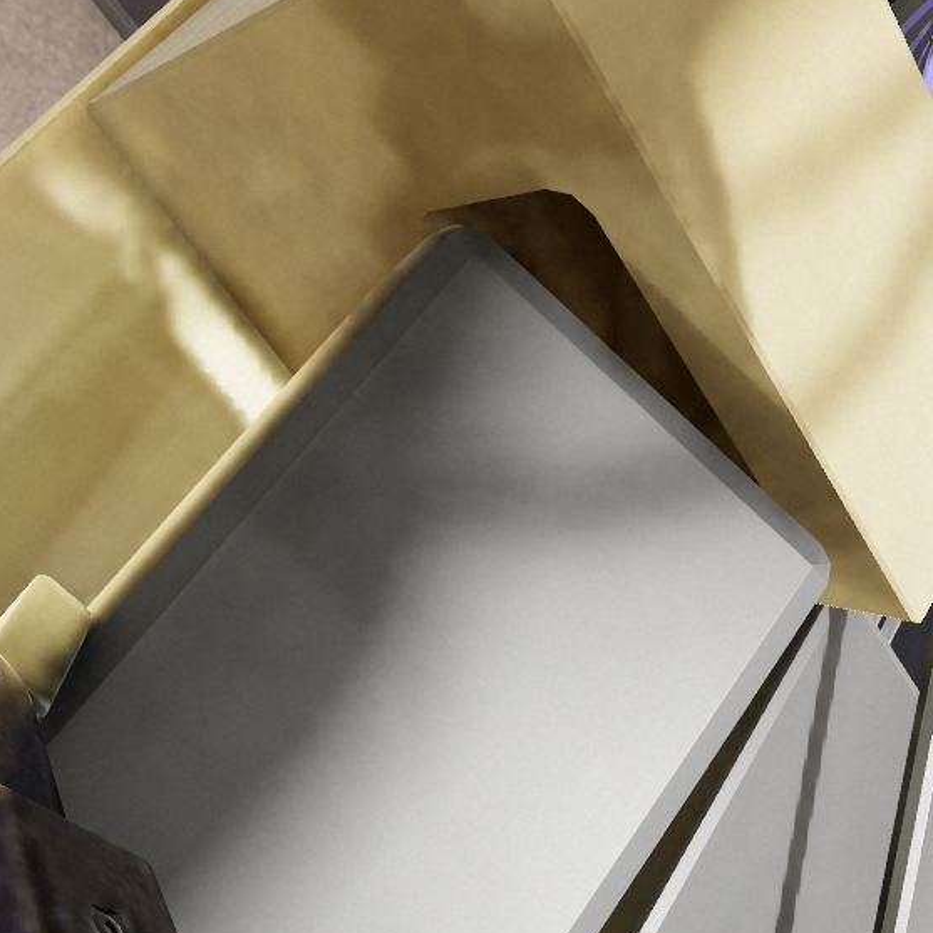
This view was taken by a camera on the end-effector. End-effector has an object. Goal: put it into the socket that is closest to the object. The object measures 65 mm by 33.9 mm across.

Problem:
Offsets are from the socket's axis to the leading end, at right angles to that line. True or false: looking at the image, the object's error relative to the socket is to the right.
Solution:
True

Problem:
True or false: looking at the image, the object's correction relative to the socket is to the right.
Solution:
False

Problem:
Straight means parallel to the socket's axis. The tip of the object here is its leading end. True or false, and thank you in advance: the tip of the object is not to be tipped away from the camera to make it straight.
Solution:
False

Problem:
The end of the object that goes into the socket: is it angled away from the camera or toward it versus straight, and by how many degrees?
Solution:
Toward the camera, 5.0°

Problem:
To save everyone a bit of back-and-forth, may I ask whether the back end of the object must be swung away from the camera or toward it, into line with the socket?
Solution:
Toward

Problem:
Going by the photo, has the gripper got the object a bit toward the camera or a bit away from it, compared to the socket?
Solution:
A bit toward the camera, 12.4 mm.

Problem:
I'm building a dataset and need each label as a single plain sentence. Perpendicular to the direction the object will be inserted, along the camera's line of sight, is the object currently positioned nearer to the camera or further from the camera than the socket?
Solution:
It is positioned nearer to the camera.

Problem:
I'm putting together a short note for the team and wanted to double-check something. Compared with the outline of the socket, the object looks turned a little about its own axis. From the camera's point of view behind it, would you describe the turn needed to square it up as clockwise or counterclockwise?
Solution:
Clockwise

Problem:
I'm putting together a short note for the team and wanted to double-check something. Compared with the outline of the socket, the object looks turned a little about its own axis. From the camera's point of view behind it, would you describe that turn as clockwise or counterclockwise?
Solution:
Counterclockwise

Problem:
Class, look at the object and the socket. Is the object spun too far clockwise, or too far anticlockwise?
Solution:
anticlockwise
